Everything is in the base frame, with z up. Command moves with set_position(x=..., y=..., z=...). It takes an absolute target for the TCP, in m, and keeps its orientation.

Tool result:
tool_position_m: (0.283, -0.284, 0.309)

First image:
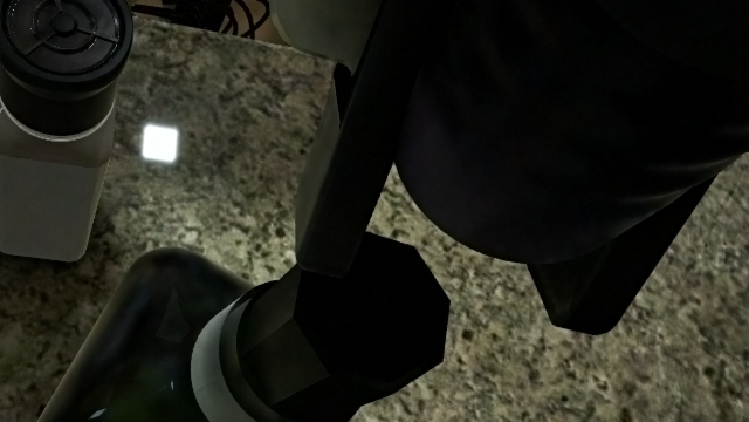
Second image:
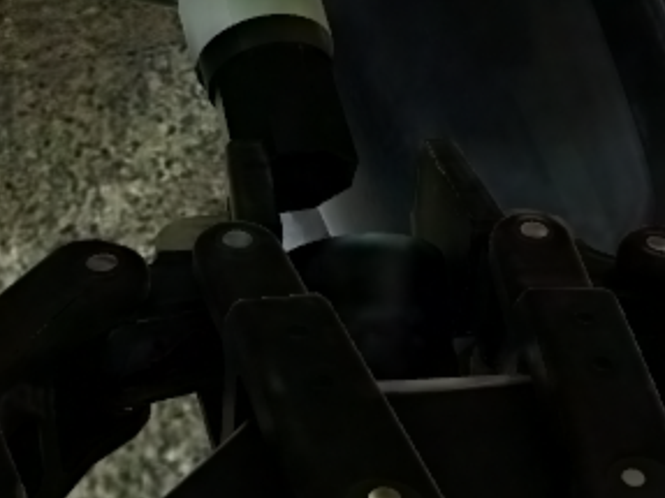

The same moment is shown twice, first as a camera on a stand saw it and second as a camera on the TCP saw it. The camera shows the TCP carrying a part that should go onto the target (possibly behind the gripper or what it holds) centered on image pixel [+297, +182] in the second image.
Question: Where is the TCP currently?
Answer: (0.283, -0.284, 0.309)

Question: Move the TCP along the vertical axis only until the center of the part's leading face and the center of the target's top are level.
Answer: set_position(x=0.283, y=-0.284, z=0.282)
